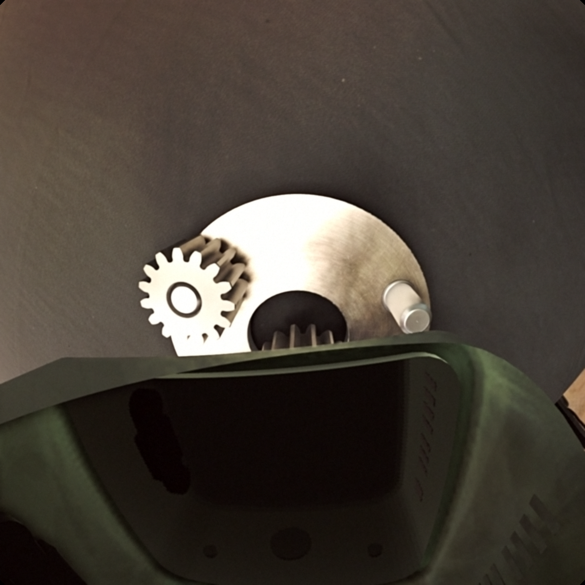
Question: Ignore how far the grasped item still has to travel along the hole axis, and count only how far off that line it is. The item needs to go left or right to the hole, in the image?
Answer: Left
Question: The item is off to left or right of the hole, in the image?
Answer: Right
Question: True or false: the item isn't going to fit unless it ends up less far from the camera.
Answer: True
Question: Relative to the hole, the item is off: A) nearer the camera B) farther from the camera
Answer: B
